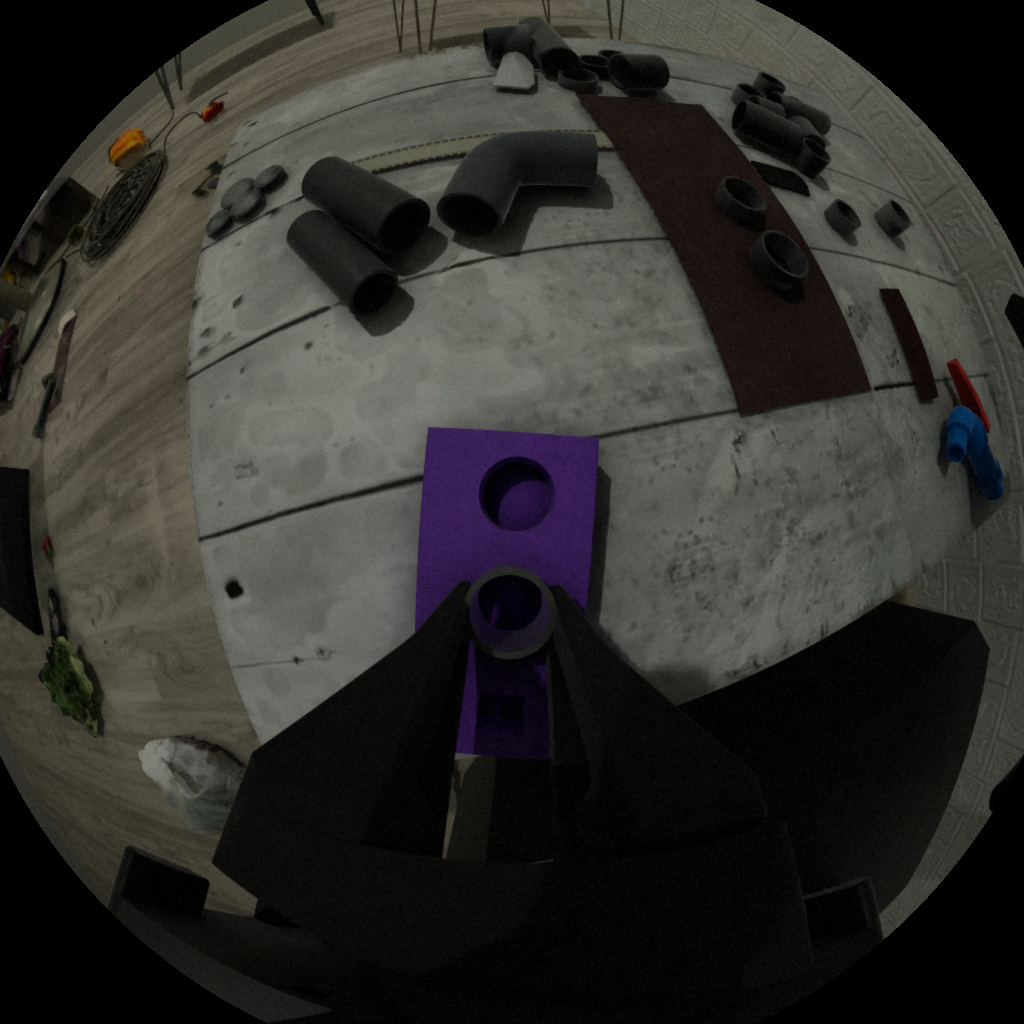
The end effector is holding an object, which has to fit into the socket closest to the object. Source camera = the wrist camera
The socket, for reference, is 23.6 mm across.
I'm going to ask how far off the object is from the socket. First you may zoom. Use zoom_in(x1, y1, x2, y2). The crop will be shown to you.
zoom_in(390, 500, 590, 700)
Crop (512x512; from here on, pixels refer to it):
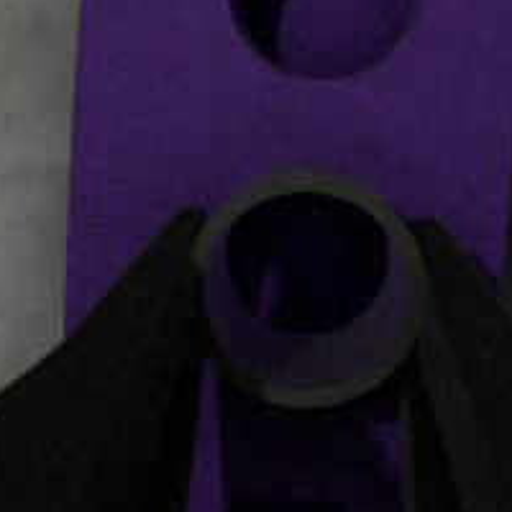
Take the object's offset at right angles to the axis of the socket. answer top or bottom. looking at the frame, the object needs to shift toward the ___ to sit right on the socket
bottom
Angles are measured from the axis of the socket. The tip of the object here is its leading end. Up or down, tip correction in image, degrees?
Up 4°
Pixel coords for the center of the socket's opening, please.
(303, 289)
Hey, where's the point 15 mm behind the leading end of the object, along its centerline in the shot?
(306, 276)
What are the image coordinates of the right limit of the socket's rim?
(399, 289)
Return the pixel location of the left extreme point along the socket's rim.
(206, 288)
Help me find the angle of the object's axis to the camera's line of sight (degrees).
9°
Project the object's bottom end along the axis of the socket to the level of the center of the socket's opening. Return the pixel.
(307, 249)
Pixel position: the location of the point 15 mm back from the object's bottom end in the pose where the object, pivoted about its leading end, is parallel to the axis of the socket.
(303, 286)
